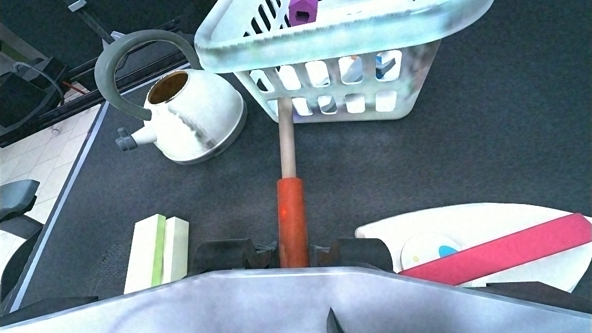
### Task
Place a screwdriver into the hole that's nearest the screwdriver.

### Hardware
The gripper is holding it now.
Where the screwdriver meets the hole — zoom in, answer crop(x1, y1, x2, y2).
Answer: crop(180, 0, 370, 190)
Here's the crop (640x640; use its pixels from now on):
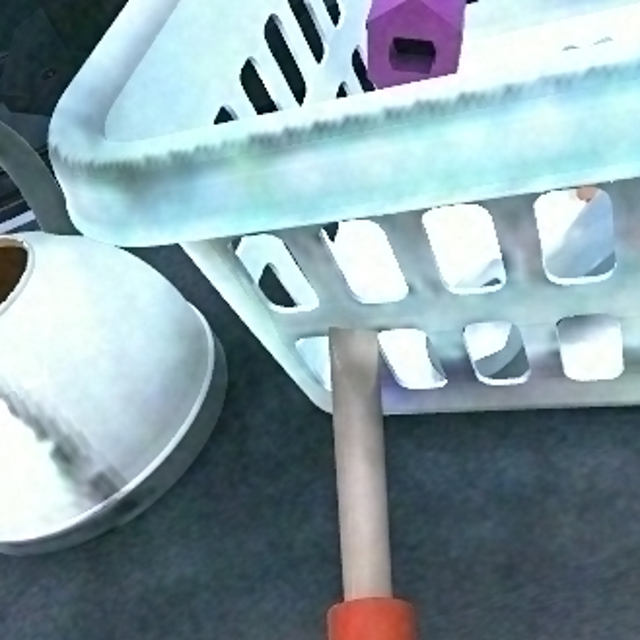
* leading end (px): [353, 331]
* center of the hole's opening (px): [412, 55]
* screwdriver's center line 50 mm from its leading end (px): [362, 500]
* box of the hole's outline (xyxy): [388, 37, 435, 73]
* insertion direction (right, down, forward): [0.13, -0.87, 0.47]
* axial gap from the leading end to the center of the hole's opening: 135 mm
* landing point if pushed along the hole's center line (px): [413, 56]
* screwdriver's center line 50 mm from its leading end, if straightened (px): [319, 485]
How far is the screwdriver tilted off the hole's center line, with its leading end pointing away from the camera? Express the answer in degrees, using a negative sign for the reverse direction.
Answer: -5
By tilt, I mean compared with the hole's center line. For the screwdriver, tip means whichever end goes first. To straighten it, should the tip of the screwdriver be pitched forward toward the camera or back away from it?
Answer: The tip should be pitched back away from the camera.
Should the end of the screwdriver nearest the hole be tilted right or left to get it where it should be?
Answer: right
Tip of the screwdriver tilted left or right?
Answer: Left
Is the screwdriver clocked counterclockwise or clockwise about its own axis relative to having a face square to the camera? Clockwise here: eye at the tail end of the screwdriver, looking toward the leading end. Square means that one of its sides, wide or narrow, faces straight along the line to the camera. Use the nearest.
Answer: clockwise
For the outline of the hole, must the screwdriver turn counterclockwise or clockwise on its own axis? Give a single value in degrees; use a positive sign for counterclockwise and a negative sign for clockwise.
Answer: +12
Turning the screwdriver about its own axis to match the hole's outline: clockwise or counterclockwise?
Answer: counterclockwise
